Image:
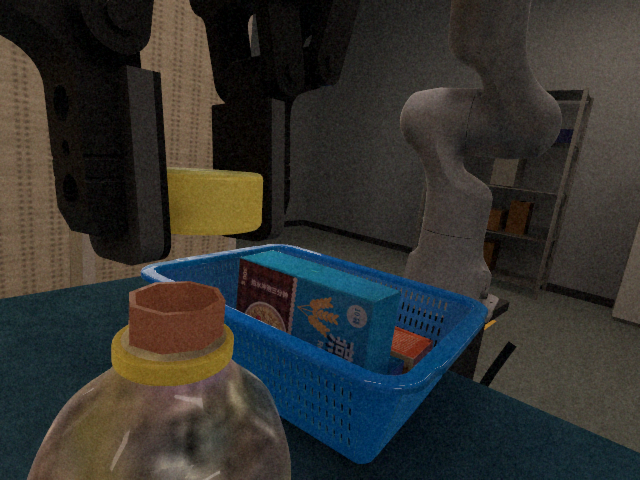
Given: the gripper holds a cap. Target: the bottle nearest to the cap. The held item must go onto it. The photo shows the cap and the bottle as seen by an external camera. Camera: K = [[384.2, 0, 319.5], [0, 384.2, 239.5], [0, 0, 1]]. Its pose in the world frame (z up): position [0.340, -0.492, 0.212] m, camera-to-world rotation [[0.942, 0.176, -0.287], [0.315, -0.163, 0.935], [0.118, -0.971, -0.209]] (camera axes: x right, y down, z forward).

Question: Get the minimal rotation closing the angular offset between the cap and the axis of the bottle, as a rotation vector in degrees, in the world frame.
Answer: [1, 3, 0]
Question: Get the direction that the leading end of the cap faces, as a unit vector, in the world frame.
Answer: [0.06, -0.01, -1.00]
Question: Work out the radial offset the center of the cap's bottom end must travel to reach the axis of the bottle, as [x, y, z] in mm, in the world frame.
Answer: [-4.6, -2.1, 0.0]
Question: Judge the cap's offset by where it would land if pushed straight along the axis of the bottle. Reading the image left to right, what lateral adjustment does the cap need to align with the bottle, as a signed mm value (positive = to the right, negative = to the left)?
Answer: -4.9 mm
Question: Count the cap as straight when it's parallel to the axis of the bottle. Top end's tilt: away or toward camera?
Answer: away
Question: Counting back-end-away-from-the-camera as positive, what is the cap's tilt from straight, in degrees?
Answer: 2.4 degrees
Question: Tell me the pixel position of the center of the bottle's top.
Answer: (177, 296)
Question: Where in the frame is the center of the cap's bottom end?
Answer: (201, 225)
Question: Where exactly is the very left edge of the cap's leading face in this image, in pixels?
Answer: (137, 224)
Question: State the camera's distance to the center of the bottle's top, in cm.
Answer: 10.7 cm
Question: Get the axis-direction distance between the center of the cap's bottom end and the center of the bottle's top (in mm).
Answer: 19.1 mm
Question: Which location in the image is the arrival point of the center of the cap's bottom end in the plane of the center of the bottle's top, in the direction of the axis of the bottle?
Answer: (197, 297)
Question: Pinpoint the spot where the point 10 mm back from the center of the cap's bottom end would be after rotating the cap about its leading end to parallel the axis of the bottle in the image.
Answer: (204, 185)
